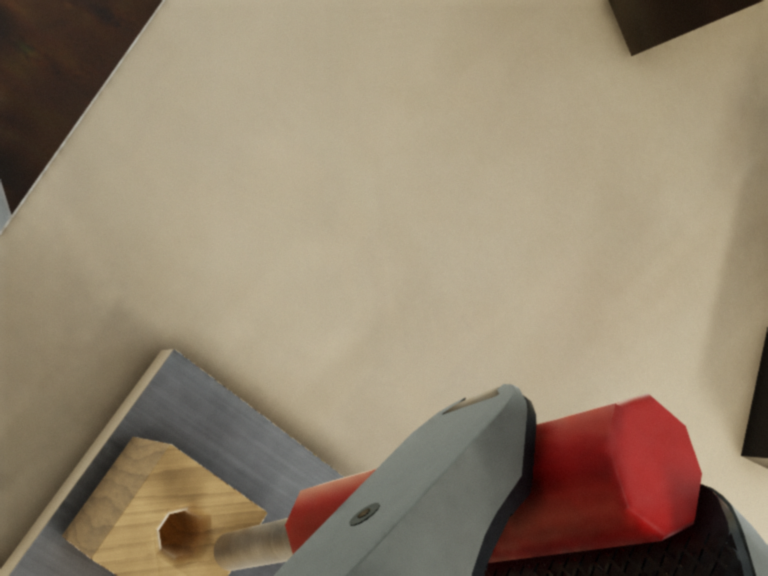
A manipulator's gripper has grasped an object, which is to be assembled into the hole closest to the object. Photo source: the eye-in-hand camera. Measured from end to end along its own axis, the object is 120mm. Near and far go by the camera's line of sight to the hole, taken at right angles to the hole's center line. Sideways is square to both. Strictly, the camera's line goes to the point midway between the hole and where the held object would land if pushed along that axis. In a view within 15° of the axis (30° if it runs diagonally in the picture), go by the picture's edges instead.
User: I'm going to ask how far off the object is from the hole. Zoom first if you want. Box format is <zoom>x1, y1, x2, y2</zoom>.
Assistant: <zoom>90, 366, 300, 576</zoom>
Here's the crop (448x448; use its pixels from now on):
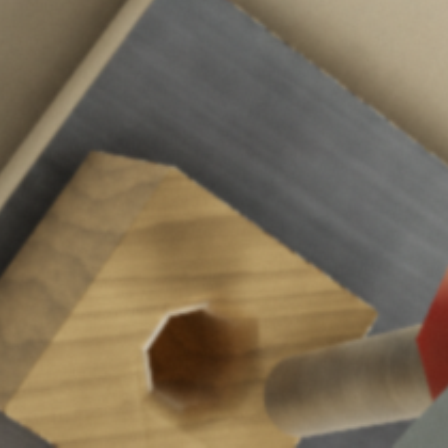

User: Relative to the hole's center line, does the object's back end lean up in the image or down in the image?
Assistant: Up

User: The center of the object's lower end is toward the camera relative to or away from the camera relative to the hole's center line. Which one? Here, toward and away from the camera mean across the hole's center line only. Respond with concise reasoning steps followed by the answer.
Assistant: Leading end at [297, 395], hole at [200, 360]
Gap along the axis ≈ 8.3 mm
Pushed straight in, it lands at [271, 383]
Its miss has a component of 73.9 px away from the camera
Scale that way ≈ 8.58 px/mm
Offset = 73.9 / 8.58 = 8.6 mm
Answer: Away
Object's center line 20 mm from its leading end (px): [392, 376]
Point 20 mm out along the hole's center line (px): [261, 389]
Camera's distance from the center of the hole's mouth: 22.5 cm
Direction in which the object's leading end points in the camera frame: [-0.59, 0.31, 0.74]
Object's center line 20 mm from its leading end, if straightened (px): [368, 428]
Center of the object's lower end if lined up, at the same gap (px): [224, 371]
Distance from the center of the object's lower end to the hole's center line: 8.7 mm
